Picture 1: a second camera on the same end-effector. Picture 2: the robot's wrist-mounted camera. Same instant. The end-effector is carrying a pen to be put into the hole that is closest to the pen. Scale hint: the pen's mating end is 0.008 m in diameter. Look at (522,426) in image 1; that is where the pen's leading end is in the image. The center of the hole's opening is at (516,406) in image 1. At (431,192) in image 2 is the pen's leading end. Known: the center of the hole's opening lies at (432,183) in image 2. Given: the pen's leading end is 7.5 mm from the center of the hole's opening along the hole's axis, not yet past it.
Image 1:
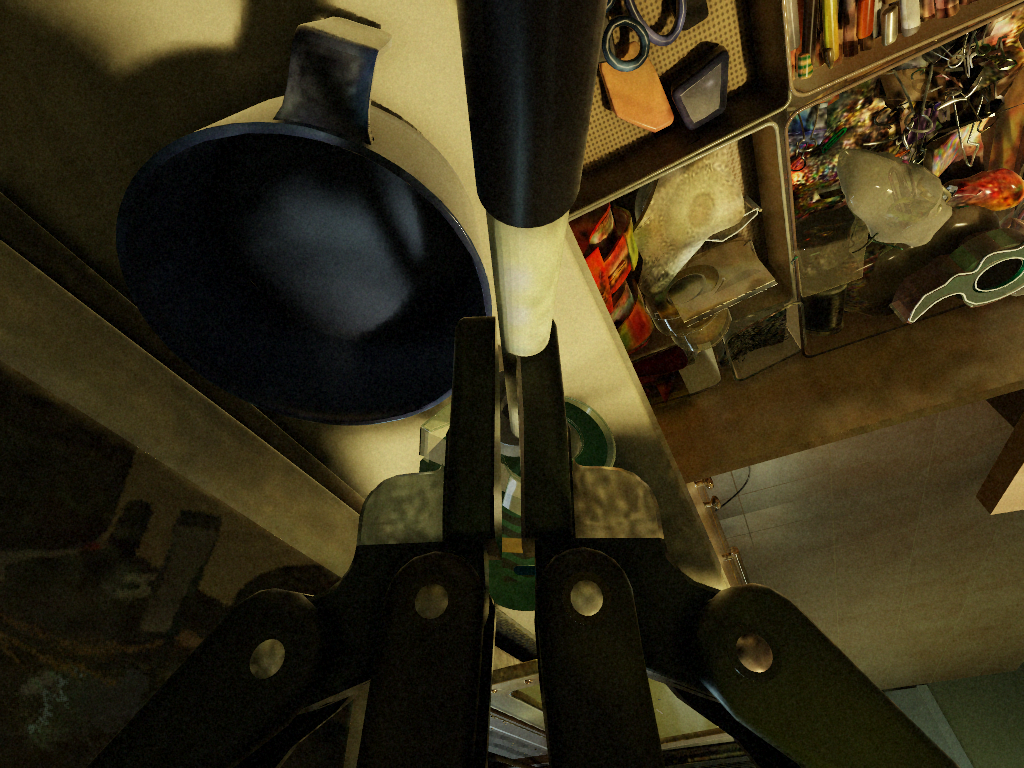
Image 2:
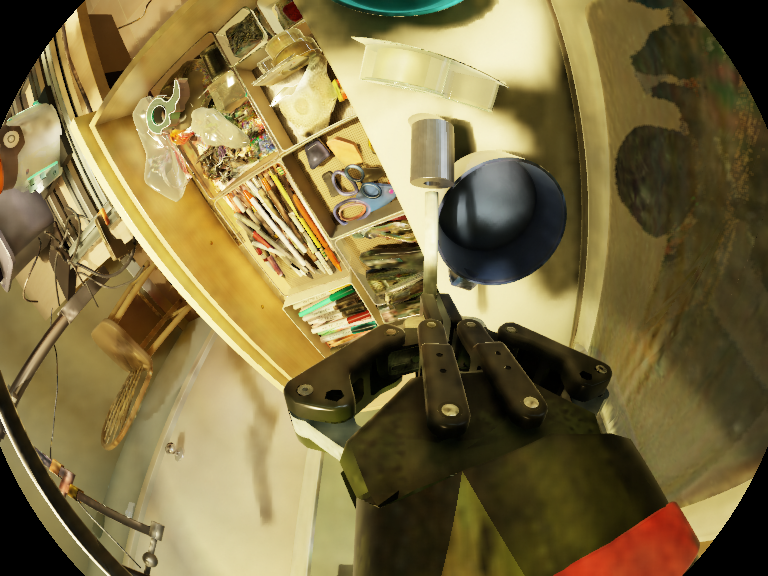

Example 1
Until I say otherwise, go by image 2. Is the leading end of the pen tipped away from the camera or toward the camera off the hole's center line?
toward
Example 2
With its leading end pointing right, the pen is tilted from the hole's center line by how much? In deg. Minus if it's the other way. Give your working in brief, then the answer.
Leading end at (431,192)
50 mm back along its center line: (430,277)
If it were straight, that would be at (428,277)
The difference has a component of 2.1 px right
At about 1.71 px/mm, that's 2.1 / 1.71 = 1.2 mm
Its tail end leans asin(1.2 / 50) = 1° that way, so its leading end points left
Answer: -1
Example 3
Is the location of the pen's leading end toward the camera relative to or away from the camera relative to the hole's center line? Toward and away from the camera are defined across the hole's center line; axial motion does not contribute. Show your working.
Leading end at (431,192), hole at (432,183)
Gap along the axis ≈ 7.5 mm
Pushed straight in, it lands at (431,180)
Its miss has a component of 3.6 px toward the camera
Scale that way ≈ 0.43 px/mm
Offset = 3.6 / 0.43 = 8.4 mm
Answer: toward
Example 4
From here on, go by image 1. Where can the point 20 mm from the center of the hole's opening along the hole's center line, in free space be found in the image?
(518,393)
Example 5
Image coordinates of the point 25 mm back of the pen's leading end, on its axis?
(523,410)
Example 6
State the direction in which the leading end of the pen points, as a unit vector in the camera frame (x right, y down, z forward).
[0.02, 0.27, 0.96]
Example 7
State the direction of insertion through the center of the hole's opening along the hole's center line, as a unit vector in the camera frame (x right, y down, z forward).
[-0.01, 0.24, 0.97]
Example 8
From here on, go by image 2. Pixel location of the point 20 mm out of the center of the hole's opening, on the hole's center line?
(431,215)
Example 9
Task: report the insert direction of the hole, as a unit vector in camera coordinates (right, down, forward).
[0.04, -0.99, -0.11]
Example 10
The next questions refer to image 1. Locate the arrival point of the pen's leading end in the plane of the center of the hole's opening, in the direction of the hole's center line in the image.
(522,430)
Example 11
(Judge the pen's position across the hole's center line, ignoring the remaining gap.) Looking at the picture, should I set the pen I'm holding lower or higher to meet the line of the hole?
higher
